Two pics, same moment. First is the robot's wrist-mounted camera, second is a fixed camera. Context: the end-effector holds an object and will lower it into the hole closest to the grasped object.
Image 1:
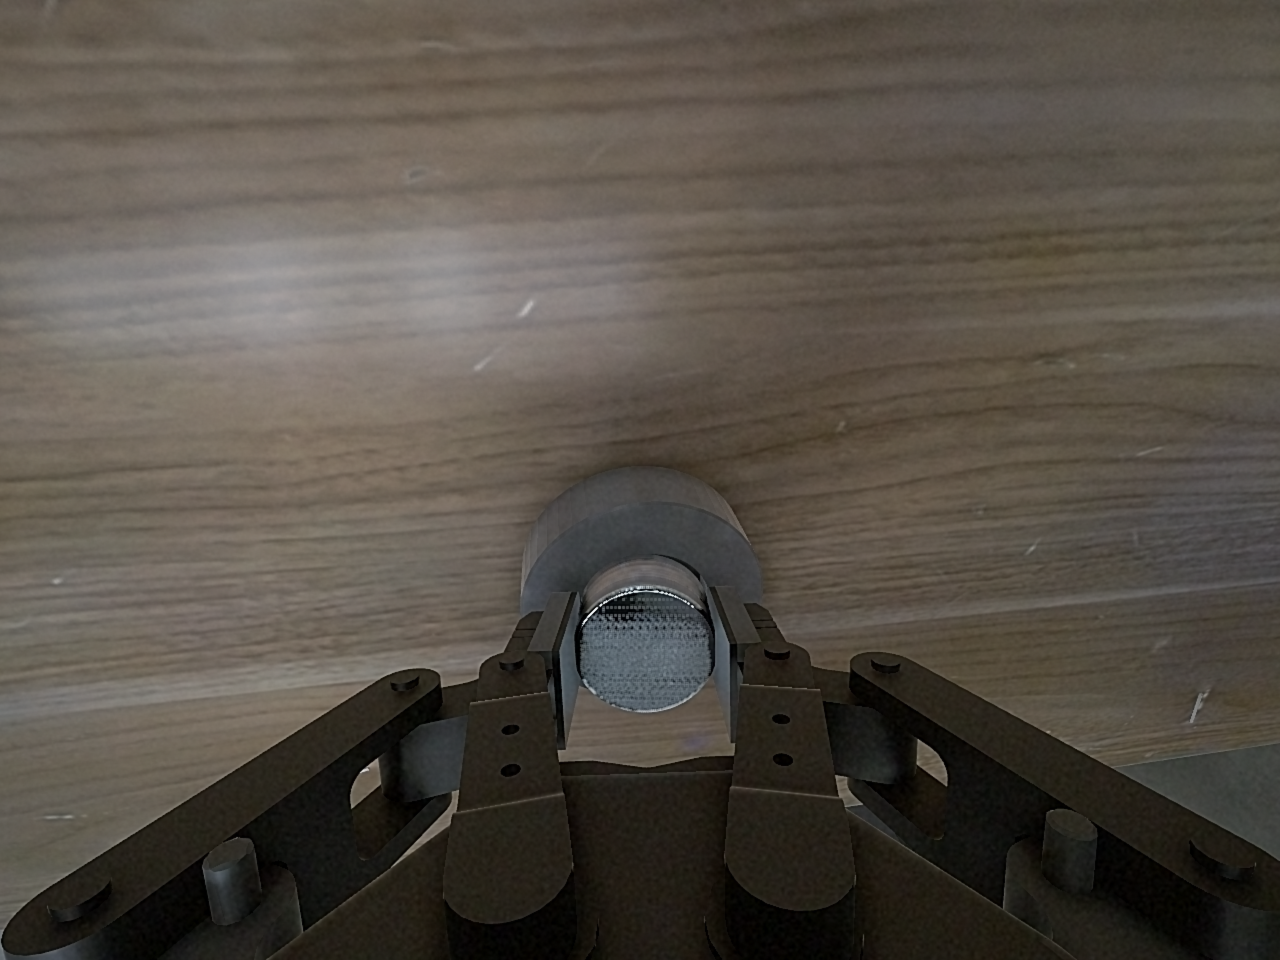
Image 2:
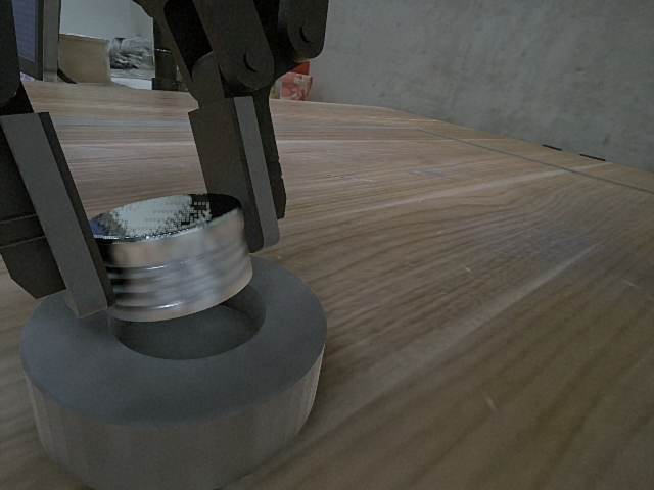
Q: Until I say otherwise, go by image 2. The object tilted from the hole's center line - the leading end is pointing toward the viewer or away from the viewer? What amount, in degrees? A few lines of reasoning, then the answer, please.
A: If it were straight, the object would be seen about 58° from end-on
It's seen about 67° from end-on
Its tail end leans 67 - 58 = 9° away from the viewer, so its leading end points toward the viewer
=> Toward, 9°
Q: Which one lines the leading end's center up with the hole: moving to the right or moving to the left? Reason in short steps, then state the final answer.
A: Leading end at (181, 282), hole at (192, 308)
Gap along the axis ≈ 6.1 mm
Pushed straight in, it lands at (181, 302)
Its miss has a component of 10.4 px to the left
Scale that way ≈ 4.19 px/mm
Offset = 10.4 / 4.19 = 2.5 mm
=> Right
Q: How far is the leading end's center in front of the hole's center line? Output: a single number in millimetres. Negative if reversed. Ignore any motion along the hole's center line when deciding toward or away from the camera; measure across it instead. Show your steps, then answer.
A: Image 2: leading end at (181, 282), hole at (192, 308)
Image 1: leading end at (644, 614), hole at (645, 608)
Let g be the gap along the axis, d the offset away from image 2's camera, and s the offset to the right in image 2
s ≈ -2.5 mm
In image 2 it looks 6.5 mm out along the axis: 0.81 g + 0.58 d + 0.01 s = 6.5
In image 1 it looks 1.4 mm out along the axis: 0.66 g - 0.62 d + 0.42 s = 1.4
Solving: g = 6.2 mm, d = 2.6 mm
=> -2.6
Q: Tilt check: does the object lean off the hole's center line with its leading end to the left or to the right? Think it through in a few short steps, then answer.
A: Leading end at (181, 282)
10 mm back along its center line: (172, 245)
If it were straight, that would be at (181, 246)
The difference has a component of 9.1 px to the left
At about 4.49 px/mm, that's 9.1 / 4.49 = 2.0 mm
Its tail end leans asin(2.0 / 10) = 12° that way, so its leading end points to the right
=> Right
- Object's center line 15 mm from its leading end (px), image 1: (645, 644)
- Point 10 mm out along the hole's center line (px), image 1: (650, 633)
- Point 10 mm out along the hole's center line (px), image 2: (192, 274)
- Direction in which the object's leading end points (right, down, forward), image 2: [0.08, 0.93, 0.36]
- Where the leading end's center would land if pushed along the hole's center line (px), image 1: (640, 599)
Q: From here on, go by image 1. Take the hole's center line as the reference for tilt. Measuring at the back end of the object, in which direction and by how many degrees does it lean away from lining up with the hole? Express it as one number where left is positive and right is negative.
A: +5°
